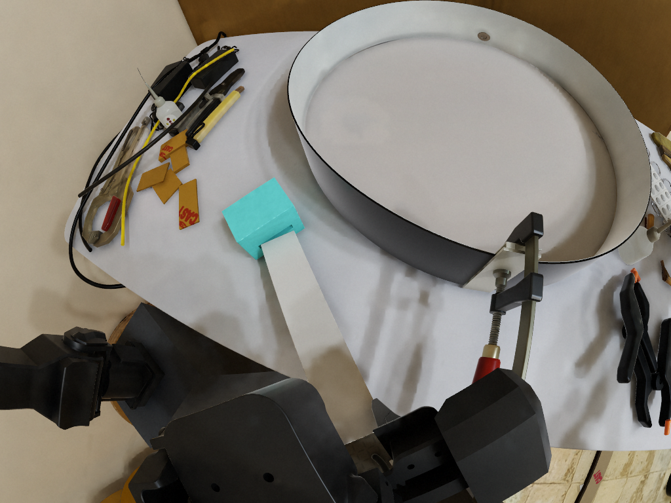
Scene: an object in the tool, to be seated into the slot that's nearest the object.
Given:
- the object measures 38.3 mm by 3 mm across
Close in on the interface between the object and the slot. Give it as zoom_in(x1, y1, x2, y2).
zoom_in(210, 160, 400, 350)
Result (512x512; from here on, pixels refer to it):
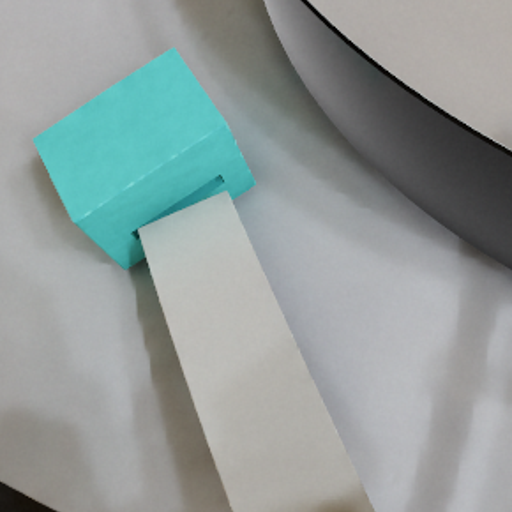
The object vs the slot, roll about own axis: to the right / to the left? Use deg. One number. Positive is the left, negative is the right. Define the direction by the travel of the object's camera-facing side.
-7
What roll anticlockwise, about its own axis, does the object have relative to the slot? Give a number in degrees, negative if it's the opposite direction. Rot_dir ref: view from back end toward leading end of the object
-7
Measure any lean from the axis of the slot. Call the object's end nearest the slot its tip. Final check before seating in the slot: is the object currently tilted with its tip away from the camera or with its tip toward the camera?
It is tilted with its tip 16° away from the camera.
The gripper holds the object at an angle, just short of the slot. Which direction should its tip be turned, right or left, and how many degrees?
Left, 8 degrees
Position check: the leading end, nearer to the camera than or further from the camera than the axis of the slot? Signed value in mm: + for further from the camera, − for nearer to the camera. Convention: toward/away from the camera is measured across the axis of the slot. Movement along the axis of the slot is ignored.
-5.7
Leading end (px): (182, 210)
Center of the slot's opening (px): (177, 207)
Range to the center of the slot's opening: 31.4 cm
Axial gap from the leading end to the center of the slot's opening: 5.8 mm
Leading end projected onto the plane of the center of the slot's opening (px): (176, 199)
